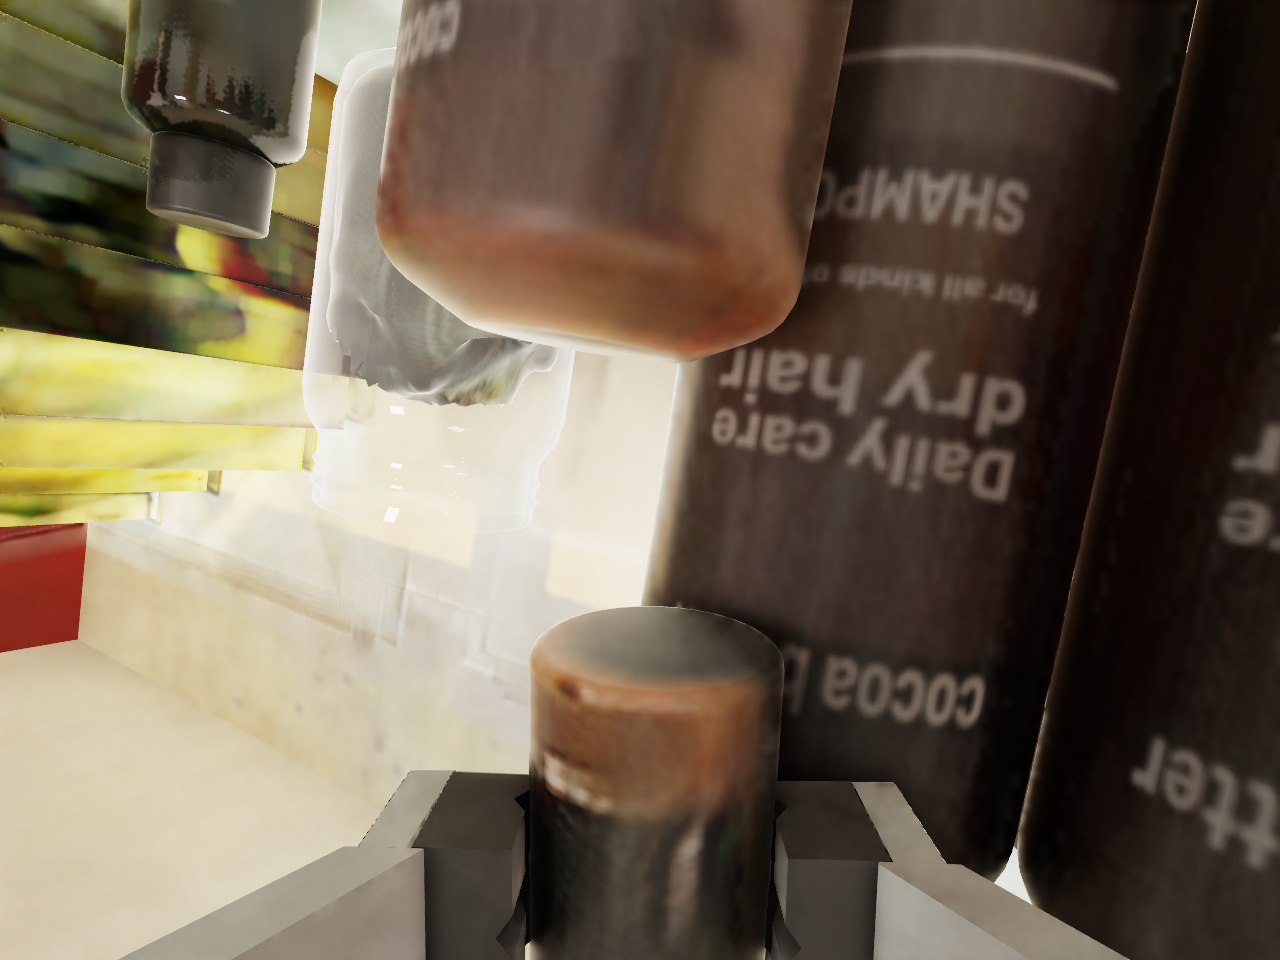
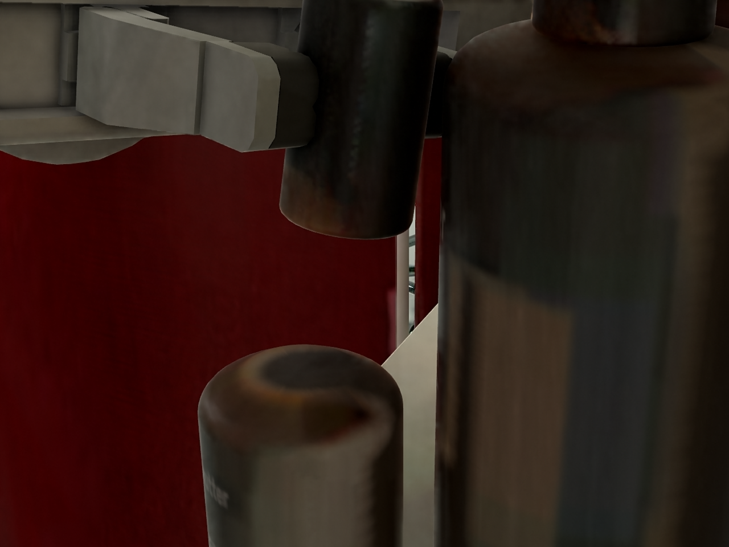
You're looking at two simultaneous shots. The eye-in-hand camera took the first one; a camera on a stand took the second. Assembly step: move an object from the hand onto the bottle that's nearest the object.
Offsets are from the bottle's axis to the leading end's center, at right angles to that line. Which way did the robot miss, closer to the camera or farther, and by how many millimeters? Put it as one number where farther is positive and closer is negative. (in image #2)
+8.0 mm

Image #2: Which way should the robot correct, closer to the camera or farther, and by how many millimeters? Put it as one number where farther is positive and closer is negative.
-8.0 mm

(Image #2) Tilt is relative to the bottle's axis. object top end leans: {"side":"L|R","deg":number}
{"side":"R","deg":8}

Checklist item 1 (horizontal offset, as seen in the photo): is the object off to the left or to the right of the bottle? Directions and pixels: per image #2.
Right

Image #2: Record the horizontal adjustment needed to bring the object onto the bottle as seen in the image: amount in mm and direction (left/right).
10.0 mm left
